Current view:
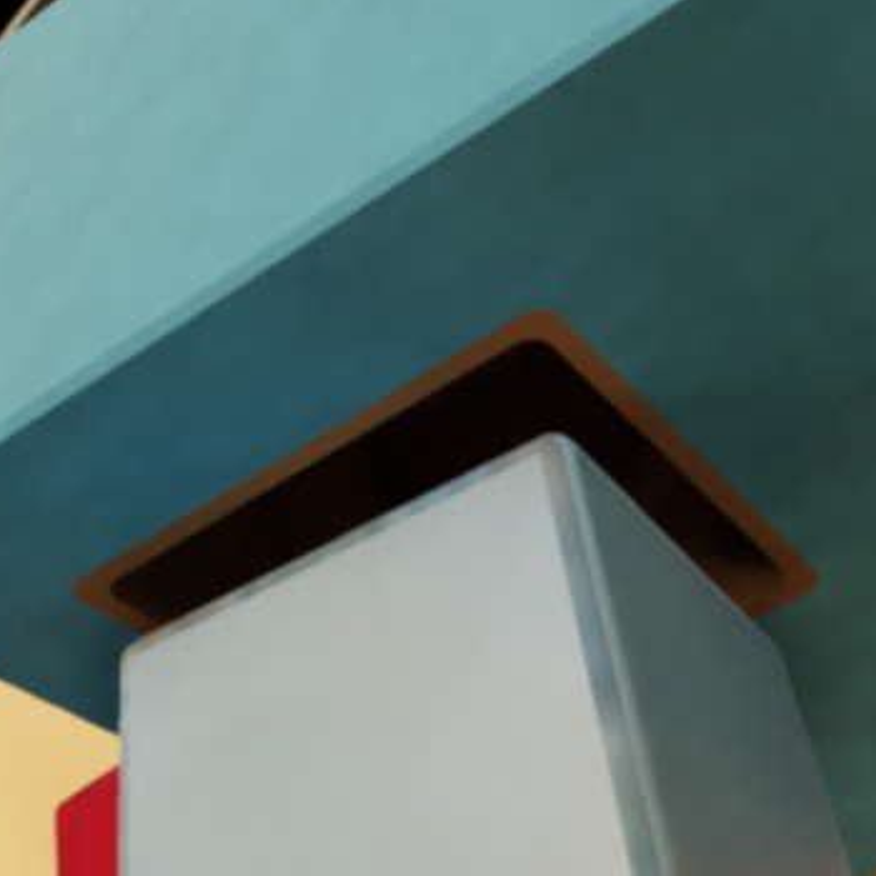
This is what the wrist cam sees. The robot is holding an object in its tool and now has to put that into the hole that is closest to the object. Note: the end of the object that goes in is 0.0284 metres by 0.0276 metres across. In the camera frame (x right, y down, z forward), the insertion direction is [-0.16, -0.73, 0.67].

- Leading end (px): [468, 640]
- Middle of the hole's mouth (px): [469, 586]
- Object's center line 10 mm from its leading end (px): [494, 801]
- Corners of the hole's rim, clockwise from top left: [98, 589], [536, 331], [797, 583], [421, 769]
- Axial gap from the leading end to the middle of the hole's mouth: 2.2 mm
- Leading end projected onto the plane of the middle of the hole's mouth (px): [463, 609]
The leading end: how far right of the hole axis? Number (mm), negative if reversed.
-0.6
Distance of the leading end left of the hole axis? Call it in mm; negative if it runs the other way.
0.6
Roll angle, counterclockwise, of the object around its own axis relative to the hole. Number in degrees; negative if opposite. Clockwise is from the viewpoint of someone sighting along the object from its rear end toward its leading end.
-2.8
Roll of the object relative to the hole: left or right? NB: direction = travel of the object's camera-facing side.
Right
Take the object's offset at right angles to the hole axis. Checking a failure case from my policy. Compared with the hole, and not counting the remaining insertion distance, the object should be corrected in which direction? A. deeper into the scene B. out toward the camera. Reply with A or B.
B
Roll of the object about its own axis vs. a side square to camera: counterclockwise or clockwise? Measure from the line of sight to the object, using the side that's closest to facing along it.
Counterclockwise
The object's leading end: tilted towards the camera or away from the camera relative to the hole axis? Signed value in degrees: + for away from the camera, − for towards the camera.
-1.2
